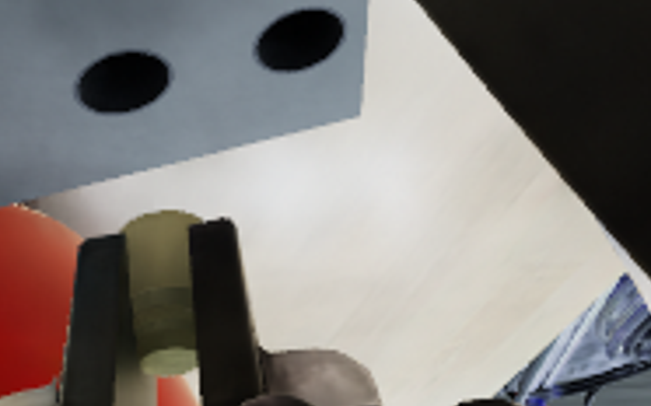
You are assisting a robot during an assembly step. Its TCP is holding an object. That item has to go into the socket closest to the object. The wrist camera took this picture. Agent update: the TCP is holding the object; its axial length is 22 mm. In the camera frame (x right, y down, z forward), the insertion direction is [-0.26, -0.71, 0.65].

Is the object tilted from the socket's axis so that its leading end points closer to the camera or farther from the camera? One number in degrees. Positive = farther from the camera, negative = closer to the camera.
3

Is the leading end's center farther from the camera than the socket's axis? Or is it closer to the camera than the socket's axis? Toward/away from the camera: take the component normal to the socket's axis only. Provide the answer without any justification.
farther

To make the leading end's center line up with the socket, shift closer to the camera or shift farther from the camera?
closer

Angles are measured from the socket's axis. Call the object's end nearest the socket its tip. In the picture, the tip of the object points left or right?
right

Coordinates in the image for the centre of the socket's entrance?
(123, 83)

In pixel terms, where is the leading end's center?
(163, 232)

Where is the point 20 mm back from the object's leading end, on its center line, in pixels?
(171, 351)

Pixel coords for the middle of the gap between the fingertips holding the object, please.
(169, 277)

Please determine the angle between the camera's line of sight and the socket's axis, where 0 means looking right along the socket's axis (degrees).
45 deg

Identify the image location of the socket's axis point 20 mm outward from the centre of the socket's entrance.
(150, 172)

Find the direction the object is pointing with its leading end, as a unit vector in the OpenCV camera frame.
[-0.08, -0.72, 0.69]

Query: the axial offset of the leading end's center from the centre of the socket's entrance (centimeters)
2.91 cm

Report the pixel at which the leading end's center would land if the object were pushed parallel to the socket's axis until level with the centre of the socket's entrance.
(124, 97)
